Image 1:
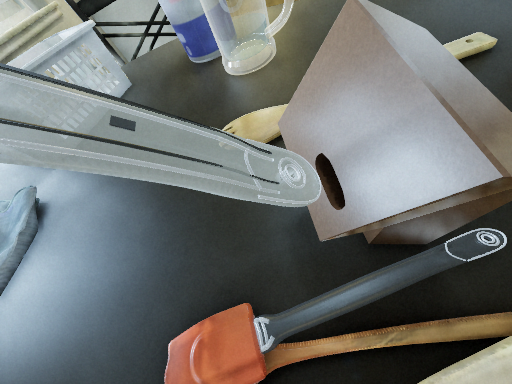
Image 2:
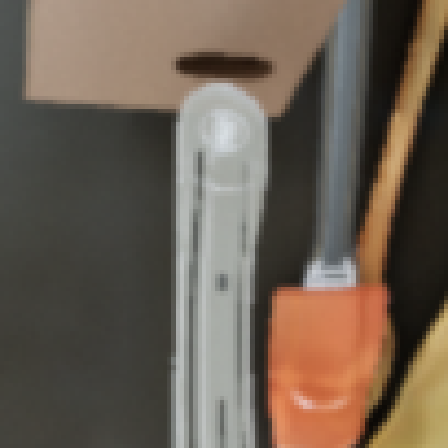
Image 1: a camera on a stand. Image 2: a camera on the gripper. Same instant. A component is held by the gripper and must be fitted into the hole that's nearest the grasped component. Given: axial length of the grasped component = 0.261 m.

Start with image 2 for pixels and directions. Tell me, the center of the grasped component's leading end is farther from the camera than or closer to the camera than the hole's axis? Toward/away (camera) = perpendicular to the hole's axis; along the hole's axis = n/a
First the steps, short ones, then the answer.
Image 2: leading end at (221,90), hole at (224,66)
Image 1: leading end at (316,181), hole at (329,180)
Let g be the gap along the axis, d the offset away from image 2's camera, and s the offset to the right in image 2
s ≈ -0.6 mm
In image 2 it looks 5.1 mm out along the axis: 0.81 g + 0.58 d = 5.1
In image 1 it looks 0.1 mm across the axis (down is positive): 0.67 d + 0.74 s = 0.1
Solving: g = 5.7 mm, d = 0.8 mm
So: Farther
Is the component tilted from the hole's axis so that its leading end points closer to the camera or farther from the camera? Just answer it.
Farther
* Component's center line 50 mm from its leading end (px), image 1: (191,157)
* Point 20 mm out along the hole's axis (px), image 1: (288,182)
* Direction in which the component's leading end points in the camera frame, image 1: [0.82, 0.09, 0.56]
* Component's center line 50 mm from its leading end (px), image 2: (219,248)
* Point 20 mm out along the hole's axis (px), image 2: (222,141)
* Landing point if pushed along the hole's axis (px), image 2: (222,68)
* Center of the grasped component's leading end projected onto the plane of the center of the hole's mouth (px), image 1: (327,180)
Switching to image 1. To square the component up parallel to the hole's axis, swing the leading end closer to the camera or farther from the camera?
Closer
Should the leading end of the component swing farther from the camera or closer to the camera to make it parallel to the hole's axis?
Closer
